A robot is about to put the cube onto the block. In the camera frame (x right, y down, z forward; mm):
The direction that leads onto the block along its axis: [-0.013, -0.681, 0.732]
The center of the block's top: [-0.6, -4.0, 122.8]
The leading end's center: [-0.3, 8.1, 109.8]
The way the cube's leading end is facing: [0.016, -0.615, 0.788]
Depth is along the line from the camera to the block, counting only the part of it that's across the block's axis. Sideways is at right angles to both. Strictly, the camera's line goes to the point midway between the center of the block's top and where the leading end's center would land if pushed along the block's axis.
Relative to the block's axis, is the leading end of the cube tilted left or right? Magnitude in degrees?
2° right
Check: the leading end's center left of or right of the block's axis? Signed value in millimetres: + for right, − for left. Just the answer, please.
0
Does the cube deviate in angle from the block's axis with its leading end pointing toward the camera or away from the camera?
away
